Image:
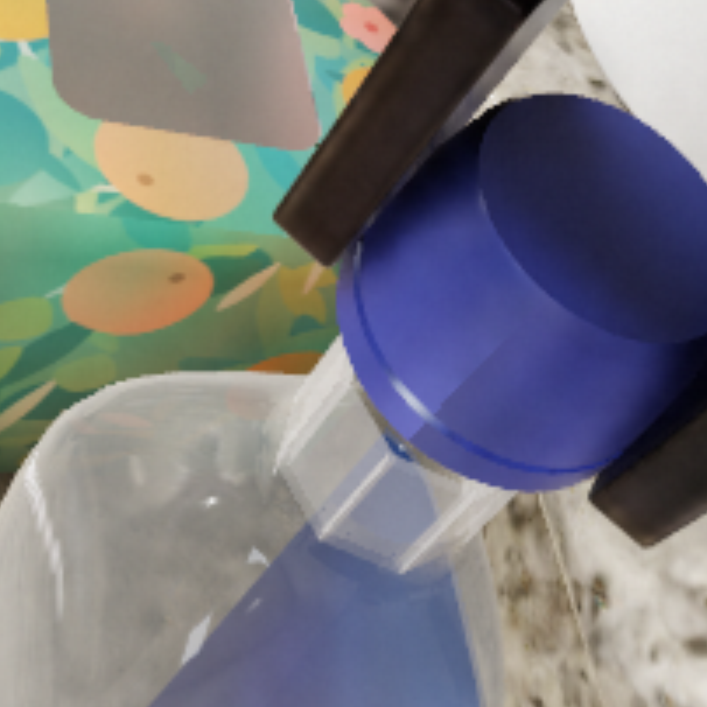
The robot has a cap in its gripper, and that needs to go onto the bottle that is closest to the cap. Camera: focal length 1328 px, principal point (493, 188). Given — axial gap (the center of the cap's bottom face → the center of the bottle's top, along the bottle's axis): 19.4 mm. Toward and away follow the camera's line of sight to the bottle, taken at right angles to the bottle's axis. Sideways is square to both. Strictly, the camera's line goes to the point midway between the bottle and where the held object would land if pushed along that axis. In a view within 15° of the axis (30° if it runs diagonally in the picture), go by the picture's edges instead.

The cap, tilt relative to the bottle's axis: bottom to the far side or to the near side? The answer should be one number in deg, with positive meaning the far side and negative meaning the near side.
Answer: 4

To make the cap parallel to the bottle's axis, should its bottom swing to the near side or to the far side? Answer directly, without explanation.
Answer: Near side

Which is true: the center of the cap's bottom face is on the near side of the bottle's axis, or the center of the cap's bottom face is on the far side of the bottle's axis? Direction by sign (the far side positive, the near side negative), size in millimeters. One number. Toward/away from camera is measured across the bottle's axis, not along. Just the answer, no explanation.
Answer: -10

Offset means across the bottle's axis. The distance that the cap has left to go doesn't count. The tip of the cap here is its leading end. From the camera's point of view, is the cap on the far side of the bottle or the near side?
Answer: The near side

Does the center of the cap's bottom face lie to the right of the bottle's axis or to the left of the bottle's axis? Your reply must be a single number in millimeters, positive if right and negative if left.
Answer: 0
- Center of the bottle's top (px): (448, 391)
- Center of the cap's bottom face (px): (490, 339)
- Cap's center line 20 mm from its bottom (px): (602, 221)
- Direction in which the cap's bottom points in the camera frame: [-0.47, 0.57, 0.68]
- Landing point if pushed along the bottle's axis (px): (399, 443)
